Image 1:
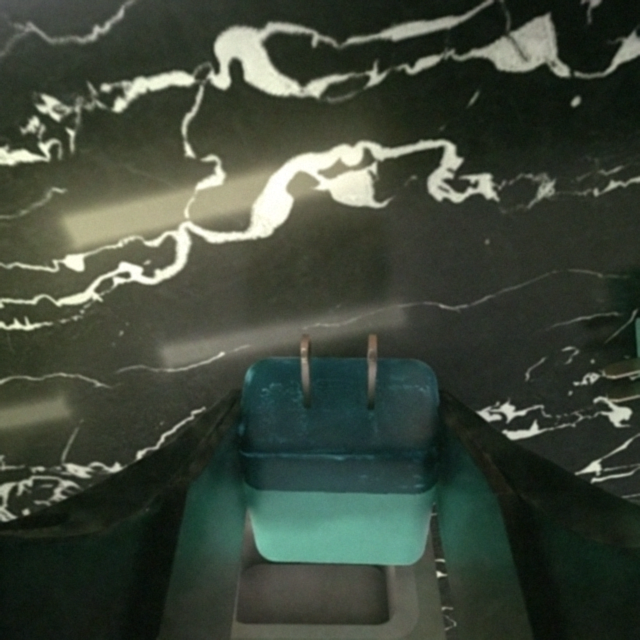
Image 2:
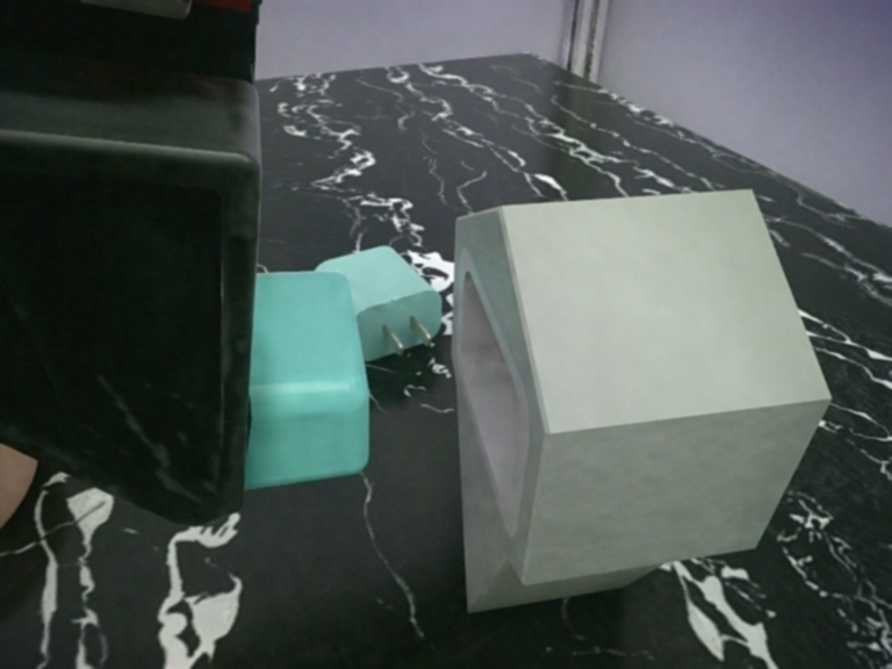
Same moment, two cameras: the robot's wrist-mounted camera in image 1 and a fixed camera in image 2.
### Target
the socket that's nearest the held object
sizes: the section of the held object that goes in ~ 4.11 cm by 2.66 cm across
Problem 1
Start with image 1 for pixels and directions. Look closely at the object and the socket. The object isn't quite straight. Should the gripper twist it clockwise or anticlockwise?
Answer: anticlockwise
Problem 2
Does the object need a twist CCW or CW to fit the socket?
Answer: It needs a 2° twist CCW.
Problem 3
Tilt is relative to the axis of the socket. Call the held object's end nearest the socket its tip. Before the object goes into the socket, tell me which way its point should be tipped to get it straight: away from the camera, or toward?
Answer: Toward
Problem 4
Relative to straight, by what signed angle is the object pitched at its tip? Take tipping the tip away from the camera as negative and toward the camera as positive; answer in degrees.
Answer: -3°
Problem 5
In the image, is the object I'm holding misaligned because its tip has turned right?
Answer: Yes
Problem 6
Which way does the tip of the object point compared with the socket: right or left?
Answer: Right
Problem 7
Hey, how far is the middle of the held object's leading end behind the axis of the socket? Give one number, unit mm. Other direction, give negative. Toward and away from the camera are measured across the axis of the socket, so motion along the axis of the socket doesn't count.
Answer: -1
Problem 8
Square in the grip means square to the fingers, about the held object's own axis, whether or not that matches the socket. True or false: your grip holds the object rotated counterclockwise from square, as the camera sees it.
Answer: False
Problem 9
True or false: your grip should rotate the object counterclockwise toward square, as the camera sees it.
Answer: True
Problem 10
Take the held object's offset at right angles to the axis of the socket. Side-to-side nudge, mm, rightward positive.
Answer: -7 mm
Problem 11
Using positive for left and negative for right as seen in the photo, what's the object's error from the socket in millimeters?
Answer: -7 mm
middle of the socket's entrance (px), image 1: (312, 568)
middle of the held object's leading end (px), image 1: (340, 520)
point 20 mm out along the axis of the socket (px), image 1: (312, 526)
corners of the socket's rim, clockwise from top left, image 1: (236, 519), (390, 520), (400, 625), (223, 623)
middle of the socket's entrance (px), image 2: (484, 381)
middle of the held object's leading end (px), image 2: (358, 366)
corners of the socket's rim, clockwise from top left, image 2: (464, 259), (522, 401), (507, 519), (460, 368)
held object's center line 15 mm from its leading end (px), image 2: (284, 372)
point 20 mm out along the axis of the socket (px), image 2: (387, 392)
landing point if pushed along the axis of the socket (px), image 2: (477, 354)
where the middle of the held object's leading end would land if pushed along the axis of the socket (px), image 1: (338, 574)
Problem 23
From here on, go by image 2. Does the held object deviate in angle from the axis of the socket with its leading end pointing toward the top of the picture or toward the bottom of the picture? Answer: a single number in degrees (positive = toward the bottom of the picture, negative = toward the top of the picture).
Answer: +1
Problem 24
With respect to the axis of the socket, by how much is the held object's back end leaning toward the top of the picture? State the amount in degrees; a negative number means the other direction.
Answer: +1
